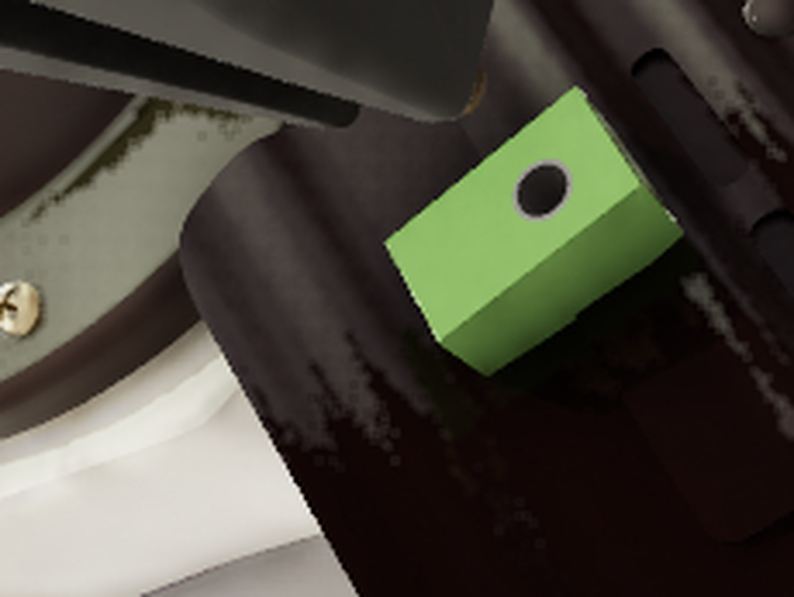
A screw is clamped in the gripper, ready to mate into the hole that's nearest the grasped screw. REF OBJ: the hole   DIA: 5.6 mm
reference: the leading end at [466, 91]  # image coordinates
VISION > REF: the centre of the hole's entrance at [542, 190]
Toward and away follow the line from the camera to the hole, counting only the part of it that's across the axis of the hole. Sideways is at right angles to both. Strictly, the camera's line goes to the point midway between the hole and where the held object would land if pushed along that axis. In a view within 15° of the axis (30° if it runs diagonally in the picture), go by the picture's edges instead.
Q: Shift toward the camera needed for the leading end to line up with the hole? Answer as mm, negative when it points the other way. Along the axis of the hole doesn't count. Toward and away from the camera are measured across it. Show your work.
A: Leading end at [466, 91], hole at [542, 190]
Gap along the axis ≈ 17.5 mm
Pushed straight in, it lands at [546, 174]
Its miss has a component of 8.0 px away from the camera
Scale that way ≈ 7.99 px/mm
Offset = 8.0 / 7.99 = 1.0 mm
=> 1.0
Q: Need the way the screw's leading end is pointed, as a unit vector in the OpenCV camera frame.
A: [0.52, 0.11, 0.85]
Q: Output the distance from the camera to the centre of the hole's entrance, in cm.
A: 14.8 cm
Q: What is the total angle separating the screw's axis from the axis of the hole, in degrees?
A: 5 degrees
